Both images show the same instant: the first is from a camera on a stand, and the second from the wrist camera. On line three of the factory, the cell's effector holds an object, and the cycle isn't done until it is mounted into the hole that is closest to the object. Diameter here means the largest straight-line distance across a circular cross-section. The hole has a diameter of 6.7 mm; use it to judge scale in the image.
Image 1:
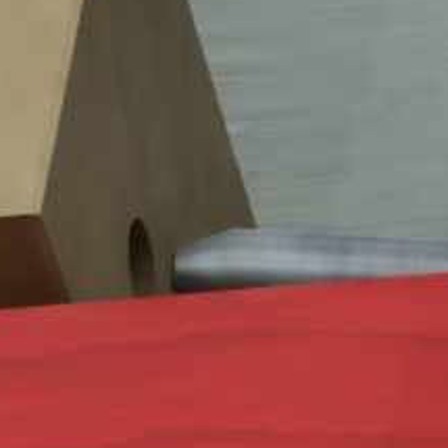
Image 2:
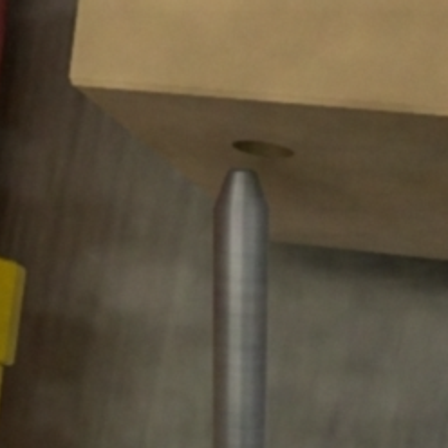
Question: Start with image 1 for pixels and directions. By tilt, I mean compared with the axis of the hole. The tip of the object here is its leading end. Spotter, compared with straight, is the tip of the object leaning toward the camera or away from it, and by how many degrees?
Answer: Toward the camera, 12.9°

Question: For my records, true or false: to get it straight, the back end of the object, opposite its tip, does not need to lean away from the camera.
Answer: True

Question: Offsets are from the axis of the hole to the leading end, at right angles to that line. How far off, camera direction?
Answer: 2 mm too close to the camera.

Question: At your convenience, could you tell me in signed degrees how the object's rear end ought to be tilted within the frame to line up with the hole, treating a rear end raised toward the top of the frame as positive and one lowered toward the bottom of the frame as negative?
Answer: +8.2°

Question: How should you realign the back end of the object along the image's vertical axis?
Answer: Tilt it up
